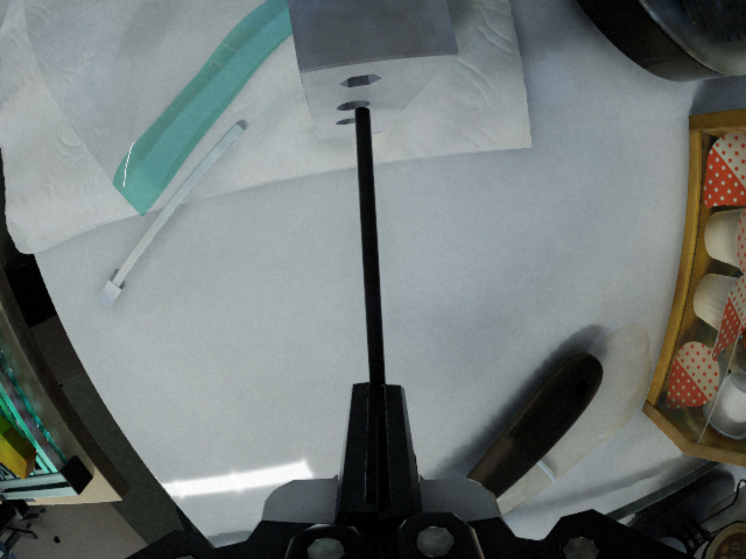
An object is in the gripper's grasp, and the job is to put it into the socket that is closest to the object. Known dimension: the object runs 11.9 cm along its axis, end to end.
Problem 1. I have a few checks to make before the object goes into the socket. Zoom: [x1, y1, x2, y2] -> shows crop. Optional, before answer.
[230, 80, 420, 270]
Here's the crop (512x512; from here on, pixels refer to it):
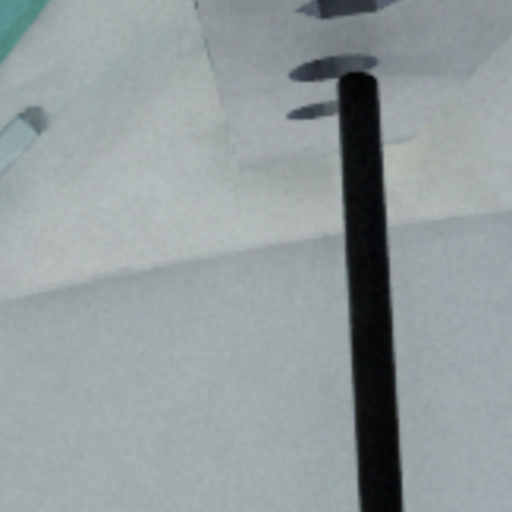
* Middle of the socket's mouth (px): (334,68)
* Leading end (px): (357,83)
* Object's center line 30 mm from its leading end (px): (377,426)
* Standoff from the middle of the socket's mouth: 0.0017 m
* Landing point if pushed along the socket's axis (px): (354,65)
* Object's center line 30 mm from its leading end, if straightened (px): (418,419)
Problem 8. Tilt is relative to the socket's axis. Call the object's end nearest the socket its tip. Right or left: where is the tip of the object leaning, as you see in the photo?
right
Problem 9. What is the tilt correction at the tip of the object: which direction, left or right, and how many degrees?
Left, 7°
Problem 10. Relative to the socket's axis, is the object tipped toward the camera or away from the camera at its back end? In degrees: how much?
Toward, 14 degrees
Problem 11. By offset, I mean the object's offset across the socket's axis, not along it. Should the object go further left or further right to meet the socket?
left
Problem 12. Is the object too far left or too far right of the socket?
right
